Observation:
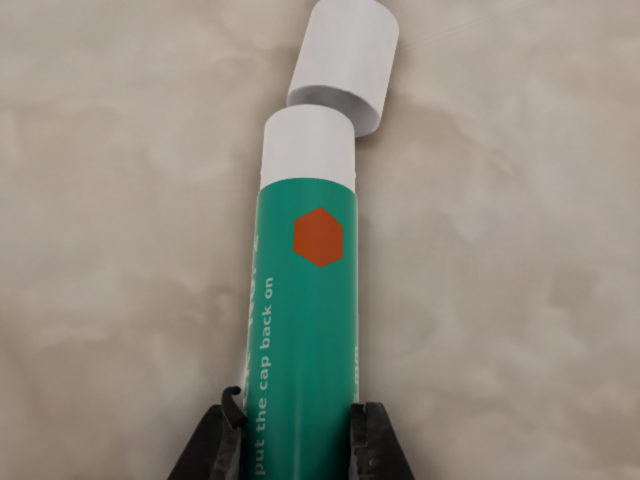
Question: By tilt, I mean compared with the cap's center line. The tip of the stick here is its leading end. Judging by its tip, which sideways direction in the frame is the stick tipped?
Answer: Left

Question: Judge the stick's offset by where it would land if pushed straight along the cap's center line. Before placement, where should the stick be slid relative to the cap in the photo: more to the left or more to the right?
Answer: It should be slid more to the right.

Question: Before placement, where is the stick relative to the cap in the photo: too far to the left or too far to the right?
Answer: It's too far to the left.

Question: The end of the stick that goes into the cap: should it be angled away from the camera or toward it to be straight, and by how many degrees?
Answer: Toward the camera, 6°
